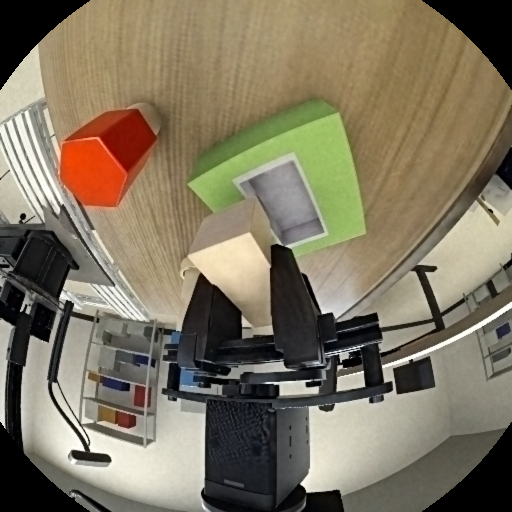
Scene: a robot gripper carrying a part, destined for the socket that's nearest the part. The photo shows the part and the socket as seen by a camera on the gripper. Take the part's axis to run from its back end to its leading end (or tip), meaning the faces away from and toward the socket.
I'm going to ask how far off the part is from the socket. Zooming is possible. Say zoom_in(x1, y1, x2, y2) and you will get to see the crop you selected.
zoom_in(100, 100, 380, 380)
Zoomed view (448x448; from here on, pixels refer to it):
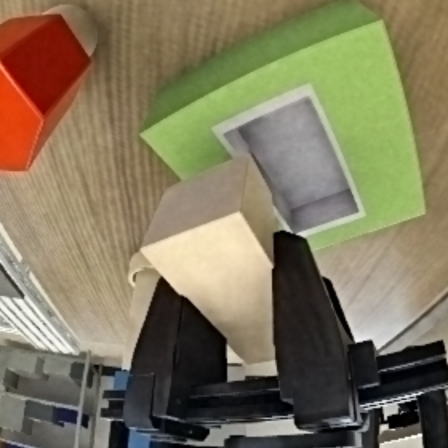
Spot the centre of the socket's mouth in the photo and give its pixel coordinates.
[300, 176]
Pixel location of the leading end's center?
[251, 243]
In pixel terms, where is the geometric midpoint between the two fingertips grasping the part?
[243, 264]
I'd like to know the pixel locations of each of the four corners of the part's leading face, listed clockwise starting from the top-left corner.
[166, 187], [249, 151], [320, 288], [252, 305]
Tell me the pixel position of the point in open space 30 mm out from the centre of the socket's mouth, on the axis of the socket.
[310, 231]
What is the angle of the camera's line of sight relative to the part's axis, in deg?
41.6°
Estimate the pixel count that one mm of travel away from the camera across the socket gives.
1.8
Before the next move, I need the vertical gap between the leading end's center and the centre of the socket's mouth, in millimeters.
35 mm
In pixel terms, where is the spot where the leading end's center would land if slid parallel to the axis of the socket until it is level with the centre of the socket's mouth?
[249, 175]
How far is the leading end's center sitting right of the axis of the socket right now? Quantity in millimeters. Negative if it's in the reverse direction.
-21
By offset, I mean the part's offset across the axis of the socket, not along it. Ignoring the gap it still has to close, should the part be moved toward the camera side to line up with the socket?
No
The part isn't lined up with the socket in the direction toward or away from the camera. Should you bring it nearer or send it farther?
Farther
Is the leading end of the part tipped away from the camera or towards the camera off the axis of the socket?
Away
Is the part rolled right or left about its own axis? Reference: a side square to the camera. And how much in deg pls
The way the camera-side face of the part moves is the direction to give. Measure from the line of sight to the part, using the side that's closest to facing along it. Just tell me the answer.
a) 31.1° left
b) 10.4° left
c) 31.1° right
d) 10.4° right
a
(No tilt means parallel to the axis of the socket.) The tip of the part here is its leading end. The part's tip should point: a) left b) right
a
